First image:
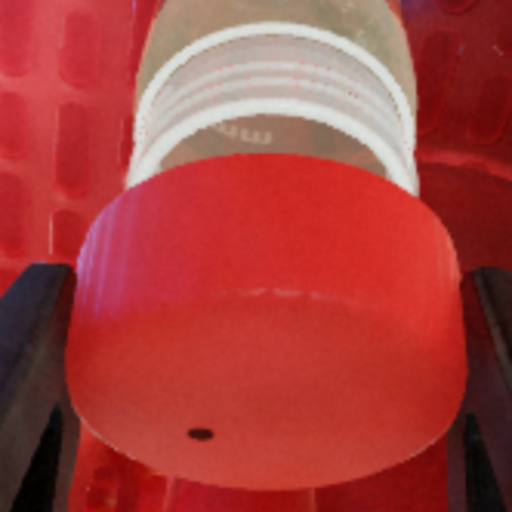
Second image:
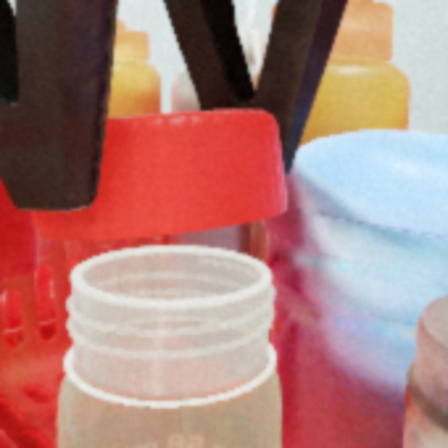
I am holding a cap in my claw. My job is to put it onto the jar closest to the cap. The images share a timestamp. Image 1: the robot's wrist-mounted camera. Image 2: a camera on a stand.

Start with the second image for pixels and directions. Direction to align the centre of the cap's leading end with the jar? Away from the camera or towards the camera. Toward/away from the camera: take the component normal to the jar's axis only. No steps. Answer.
towards

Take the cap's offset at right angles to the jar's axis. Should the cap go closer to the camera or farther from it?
Closer

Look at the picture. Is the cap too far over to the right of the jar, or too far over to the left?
left

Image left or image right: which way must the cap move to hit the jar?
Image right

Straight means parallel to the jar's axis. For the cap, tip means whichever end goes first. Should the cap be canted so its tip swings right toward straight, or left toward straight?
Left

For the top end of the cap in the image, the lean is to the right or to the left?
left

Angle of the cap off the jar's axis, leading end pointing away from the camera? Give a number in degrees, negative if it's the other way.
-6
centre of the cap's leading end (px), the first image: (268, 284)
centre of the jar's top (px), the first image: (271, 223)
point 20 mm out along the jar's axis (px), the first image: (266, 345)
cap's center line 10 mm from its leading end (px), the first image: (266, 357)
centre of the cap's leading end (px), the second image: (165, 219)
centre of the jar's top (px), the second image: (173, 268)
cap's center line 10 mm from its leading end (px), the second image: (159, 162)
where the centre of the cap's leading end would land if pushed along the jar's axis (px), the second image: (164, 265)
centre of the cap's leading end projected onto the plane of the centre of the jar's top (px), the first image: (270, 237)

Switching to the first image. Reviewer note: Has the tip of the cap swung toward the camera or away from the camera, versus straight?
The tip has swung 9° toward the camera.

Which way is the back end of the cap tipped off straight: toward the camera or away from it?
The back end is tipped away from the camera.
